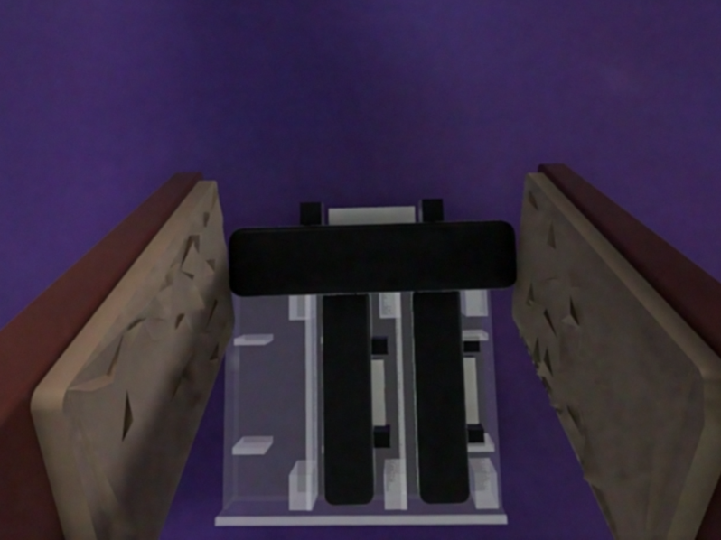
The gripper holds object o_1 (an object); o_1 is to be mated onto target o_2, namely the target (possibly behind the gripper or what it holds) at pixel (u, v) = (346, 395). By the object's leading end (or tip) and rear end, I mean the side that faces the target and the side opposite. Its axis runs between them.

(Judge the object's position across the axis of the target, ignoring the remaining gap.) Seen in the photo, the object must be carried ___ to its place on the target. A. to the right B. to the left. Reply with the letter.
B
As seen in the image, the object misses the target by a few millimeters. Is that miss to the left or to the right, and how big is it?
To the right, 6.0 mm
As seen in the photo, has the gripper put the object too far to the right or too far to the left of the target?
It has put it too far to the right.
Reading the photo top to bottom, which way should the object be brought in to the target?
Toward the bottom
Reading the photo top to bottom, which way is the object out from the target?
Toward the top
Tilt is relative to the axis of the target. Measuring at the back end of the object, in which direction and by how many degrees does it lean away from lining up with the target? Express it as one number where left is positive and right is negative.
-3.3°
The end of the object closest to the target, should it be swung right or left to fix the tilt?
It should be swung right.
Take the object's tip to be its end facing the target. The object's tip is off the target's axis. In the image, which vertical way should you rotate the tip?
Down
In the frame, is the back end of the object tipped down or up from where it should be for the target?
down
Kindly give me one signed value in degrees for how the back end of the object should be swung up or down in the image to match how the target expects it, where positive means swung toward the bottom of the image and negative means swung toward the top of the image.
-2.4°
